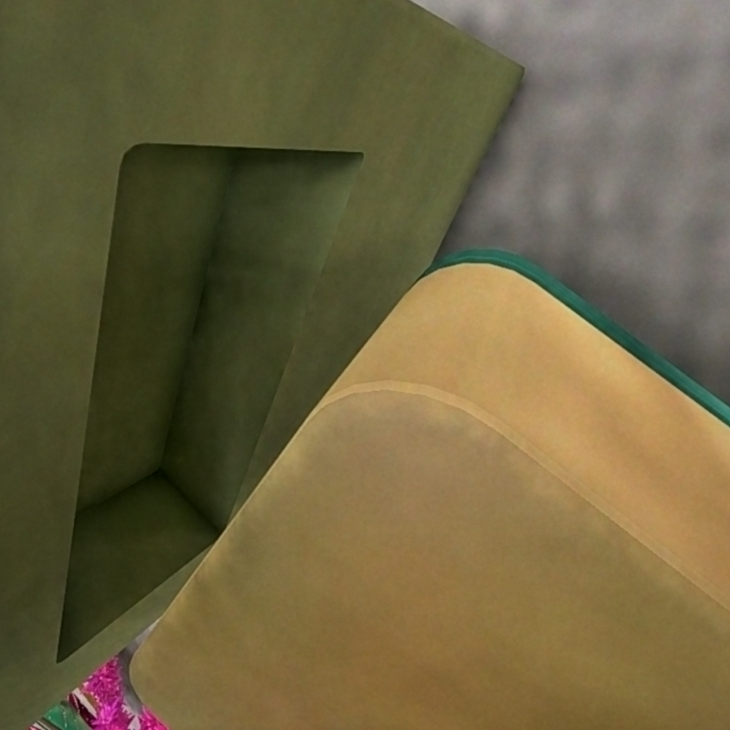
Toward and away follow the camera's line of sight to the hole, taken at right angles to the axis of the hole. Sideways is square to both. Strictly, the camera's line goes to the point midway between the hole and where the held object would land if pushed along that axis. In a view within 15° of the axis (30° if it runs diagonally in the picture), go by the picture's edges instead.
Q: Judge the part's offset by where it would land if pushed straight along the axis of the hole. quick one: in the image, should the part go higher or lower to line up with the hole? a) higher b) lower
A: b

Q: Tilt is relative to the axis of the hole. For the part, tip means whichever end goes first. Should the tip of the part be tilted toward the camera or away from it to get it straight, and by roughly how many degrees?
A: Away from the camera, 16°
